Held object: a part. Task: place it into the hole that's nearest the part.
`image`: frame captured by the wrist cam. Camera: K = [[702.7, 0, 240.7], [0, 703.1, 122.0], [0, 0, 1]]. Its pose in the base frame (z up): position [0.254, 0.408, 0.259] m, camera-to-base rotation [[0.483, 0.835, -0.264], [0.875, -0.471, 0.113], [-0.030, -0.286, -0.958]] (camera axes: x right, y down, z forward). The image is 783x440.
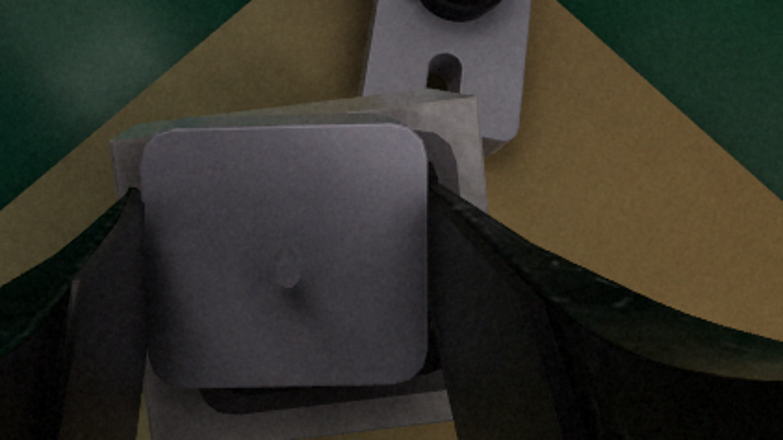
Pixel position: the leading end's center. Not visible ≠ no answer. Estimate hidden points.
(281, 231)
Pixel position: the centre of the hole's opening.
(325, 275)
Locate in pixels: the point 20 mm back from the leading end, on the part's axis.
(285, 257)
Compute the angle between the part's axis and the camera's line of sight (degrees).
15
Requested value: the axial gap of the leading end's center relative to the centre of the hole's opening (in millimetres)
4.7
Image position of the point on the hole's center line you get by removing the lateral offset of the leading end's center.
(327, 281)
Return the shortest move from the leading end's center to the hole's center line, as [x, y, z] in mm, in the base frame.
[14.4, 3.9, -4.7]
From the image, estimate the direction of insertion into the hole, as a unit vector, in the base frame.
[-0.34, 0.15, -0.93]
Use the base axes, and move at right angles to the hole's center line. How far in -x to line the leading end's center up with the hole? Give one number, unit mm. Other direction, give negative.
-14.4
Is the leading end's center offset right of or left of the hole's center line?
left
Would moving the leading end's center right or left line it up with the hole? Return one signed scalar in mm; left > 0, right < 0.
-6.4
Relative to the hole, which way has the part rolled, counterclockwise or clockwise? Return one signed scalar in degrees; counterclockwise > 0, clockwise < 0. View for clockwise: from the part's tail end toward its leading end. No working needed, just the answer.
-5
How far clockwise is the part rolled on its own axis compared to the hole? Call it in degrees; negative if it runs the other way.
+5
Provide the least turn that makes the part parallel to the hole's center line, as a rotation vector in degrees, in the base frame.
[-1, 0, 0]
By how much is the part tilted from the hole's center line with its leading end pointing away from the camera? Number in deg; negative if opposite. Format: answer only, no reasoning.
0
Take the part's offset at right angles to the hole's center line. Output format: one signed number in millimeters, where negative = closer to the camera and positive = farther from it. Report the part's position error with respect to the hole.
-14.3
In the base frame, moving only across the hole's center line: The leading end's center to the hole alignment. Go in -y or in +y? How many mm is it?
3.9 mm +y
